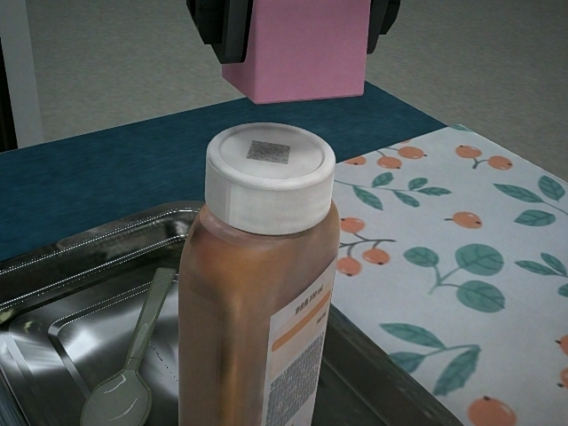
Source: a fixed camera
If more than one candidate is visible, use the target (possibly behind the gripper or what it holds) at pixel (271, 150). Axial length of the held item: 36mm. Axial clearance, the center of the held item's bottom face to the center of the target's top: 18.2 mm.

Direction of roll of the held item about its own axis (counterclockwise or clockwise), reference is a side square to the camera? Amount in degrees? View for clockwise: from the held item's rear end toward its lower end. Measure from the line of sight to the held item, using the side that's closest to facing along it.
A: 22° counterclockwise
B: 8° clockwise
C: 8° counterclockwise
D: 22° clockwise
A

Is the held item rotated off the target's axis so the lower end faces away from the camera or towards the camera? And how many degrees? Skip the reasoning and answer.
Towards, 9°

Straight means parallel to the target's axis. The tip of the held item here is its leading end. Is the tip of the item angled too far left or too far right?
Too far right

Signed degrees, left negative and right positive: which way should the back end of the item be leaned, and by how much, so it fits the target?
+3°

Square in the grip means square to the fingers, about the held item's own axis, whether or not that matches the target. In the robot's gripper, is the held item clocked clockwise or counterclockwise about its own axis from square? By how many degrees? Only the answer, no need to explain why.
0°

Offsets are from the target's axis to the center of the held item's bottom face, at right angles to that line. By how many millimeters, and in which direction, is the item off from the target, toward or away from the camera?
9.0 mm away from the camera
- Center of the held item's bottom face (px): [291, 86]
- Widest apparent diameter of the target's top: 128 px
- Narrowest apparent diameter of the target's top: 63 px
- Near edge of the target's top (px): [268, 185]
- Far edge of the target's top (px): [274, 121]
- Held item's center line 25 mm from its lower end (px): [294, 2]
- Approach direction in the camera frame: [-0.08, 0.82, 0.57]
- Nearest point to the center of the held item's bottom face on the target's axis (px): [276, 97]
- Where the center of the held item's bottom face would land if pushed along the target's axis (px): [286, 138]
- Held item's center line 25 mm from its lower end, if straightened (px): [298, 6]
